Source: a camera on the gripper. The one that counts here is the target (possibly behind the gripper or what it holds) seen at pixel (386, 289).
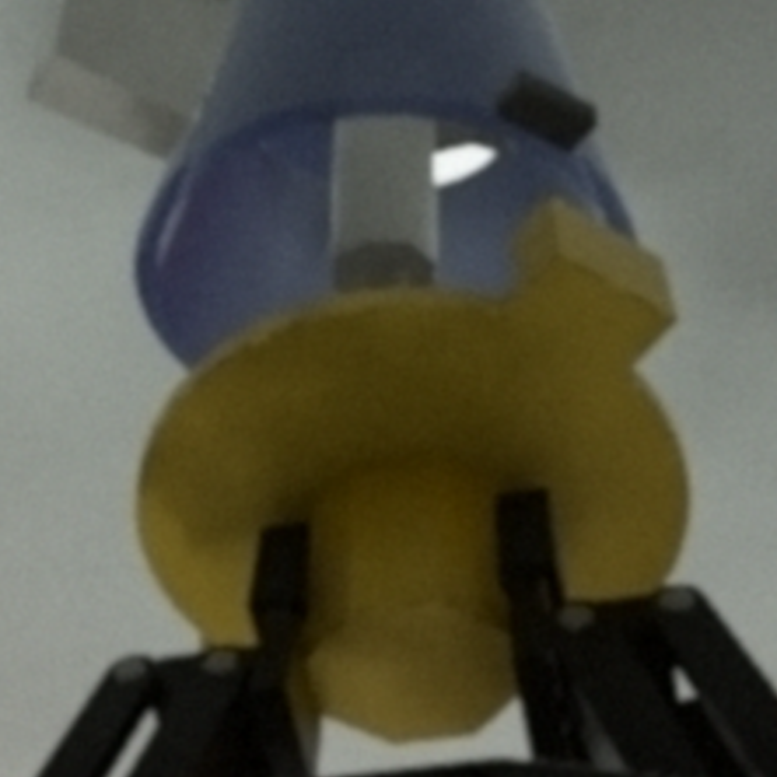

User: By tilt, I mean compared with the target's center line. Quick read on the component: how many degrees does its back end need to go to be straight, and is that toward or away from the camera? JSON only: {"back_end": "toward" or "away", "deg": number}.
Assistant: {"back_end": "away", "deg": 12}
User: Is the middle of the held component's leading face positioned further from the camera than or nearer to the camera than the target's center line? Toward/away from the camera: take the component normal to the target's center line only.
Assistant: further
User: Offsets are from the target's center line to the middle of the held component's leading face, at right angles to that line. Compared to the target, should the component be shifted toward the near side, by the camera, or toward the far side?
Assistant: Toward the near side, 10.2 mm.
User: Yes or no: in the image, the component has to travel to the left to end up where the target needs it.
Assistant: Yes
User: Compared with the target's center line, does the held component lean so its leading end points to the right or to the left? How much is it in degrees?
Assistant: 1° left
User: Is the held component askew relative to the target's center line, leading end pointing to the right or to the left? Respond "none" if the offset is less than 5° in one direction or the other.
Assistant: none
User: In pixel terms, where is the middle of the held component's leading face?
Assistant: (408, 460)
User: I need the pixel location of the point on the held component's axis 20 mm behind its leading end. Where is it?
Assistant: (412, 571)
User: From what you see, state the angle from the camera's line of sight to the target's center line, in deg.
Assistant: 48
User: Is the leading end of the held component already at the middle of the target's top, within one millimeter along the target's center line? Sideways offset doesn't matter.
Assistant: no
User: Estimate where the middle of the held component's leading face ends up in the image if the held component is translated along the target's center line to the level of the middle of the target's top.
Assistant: (407, 337)
